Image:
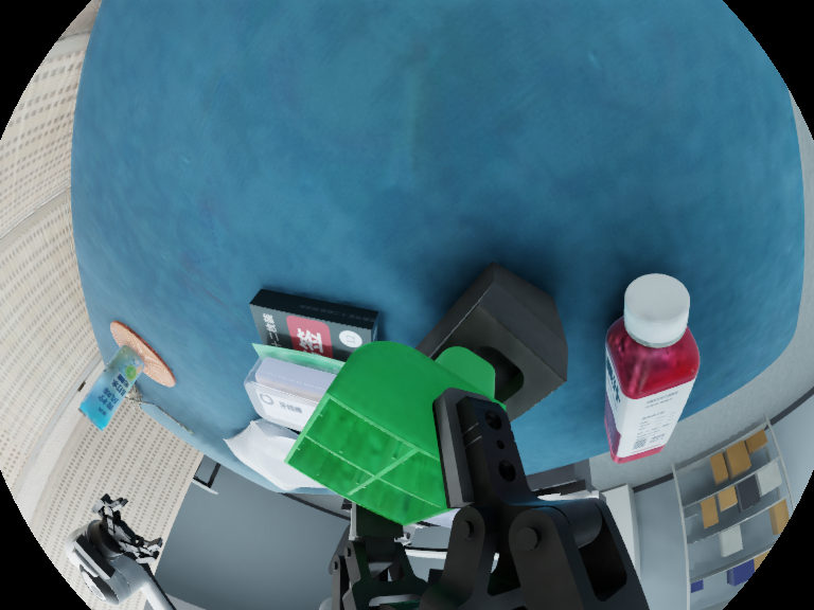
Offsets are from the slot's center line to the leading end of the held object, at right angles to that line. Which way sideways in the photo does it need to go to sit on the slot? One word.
right

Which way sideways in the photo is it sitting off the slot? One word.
left

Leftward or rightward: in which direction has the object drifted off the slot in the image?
Leftward

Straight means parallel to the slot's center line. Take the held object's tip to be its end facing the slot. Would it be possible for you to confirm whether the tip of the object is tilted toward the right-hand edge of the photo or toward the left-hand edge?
It is tilted toward the left-hand edge.

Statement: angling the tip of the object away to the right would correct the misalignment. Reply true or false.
true

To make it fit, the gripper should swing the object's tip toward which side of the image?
Right
